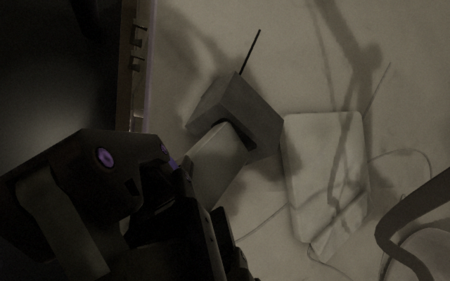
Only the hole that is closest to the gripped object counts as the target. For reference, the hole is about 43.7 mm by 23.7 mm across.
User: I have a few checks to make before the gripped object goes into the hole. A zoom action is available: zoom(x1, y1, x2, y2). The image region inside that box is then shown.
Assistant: zoom(130, 90, 280, 240)
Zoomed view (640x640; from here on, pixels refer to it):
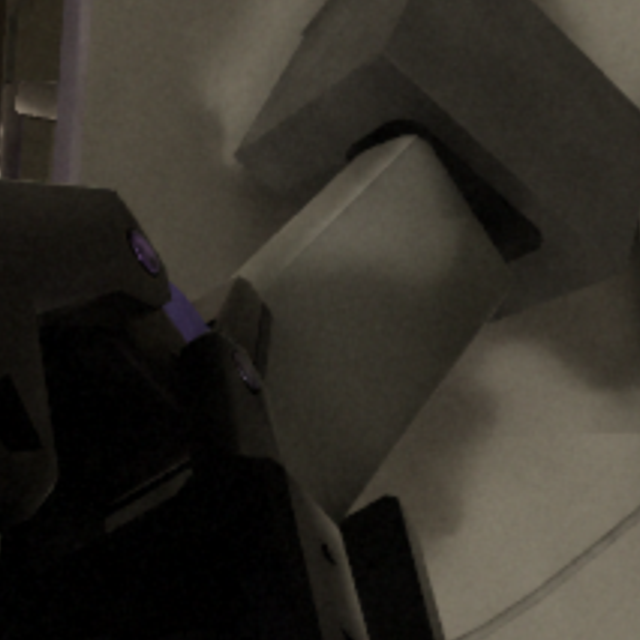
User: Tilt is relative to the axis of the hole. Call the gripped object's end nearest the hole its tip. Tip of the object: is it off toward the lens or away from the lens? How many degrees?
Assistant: Away from the lens, 6°
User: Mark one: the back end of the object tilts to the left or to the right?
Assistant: left
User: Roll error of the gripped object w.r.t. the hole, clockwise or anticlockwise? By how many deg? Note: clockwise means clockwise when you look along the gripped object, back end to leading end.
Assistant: 7 deg clockwise
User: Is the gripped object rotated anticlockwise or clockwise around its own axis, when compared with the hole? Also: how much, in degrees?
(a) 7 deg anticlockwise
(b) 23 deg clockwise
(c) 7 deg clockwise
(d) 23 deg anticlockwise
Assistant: c
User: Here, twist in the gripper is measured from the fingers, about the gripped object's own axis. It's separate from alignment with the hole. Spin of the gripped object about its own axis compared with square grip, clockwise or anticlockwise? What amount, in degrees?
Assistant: 2 deg anticlockwise
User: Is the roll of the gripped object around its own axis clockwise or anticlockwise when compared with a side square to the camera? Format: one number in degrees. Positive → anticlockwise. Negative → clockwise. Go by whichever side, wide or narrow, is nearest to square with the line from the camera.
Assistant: -23
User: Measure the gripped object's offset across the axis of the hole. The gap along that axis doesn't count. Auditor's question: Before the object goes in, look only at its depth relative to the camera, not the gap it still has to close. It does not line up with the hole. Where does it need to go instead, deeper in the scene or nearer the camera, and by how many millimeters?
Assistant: Deeper in the scene, 2 mm
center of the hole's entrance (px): (444, 198)
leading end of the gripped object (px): (443, 213)
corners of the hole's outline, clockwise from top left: (335, 154), (406, 109), (554, 242), (477, 275)
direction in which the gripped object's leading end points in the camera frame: [0.50, -0.55, 0.67]
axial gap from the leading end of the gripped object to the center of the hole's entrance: 5 mm
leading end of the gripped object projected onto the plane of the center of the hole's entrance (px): (450, 195)
